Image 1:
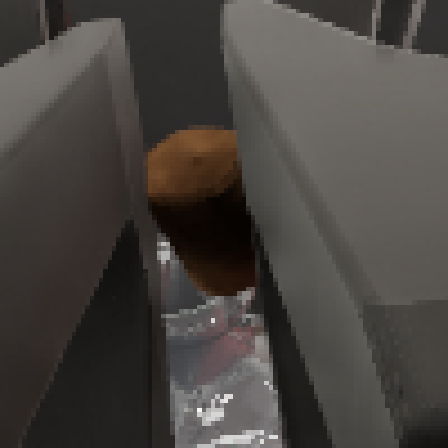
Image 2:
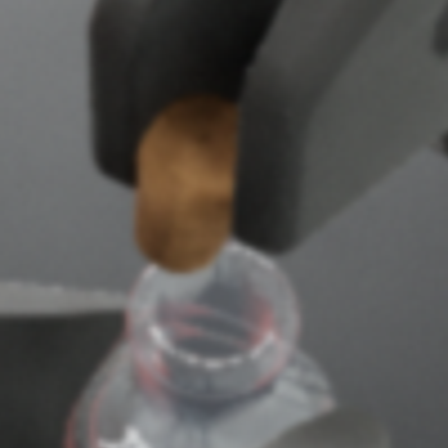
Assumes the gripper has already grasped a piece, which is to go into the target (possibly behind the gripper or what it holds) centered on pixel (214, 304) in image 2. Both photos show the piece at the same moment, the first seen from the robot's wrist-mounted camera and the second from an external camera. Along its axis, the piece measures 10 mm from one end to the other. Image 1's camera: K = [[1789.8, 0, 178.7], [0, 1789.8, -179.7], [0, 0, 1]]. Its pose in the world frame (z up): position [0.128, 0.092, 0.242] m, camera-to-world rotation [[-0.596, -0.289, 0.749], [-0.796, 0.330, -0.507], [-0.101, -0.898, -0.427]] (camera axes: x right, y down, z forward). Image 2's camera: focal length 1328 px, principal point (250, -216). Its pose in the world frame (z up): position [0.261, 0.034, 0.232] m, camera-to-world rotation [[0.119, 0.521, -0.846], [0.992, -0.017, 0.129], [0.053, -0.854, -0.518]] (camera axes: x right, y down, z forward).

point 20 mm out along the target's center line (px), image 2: (229, 55)
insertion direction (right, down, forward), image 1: [0.10, 0.90, 0.43]
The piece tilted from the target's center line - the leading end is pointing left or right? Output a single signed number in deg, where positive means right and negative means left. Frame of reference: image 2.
-12.0
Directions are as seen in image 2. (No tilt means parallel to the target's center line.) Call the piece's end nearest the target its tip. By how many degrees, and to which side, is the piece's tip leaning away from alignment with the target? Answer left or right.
12.0 degrees, left
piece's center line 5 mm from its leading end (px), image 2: (192, 192)
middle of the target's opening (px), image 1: (175, 275)
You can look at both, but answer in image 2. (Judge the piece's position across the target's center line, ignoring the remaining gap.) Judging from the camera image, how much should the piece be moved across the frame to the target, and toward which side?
2.7 mm toward the right
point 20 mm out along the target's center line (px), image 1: (142, 21)
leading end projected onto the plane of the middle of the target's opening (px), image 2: (173, 254)
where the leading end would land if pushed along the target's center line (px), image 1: (236, 287)
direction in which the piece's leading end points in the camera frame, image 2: [-0.26, 0.79, 0.56]
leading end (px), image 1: (235, 274)
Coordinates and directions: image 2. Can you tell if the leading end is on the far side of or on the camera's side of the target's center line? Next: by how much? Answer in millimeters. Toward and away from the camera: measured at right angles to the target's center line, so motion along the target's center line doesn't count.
far side, 3.6 mm
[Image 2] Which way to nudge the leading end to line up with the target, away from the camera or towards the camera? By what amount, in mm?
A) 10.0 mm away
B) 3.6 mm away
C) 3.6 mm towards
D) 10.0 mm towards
C
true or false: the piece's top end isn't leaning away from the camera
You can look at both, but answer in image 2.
true
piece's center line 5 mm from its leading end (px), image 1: (212, 218)
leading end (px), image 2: (173, 242)
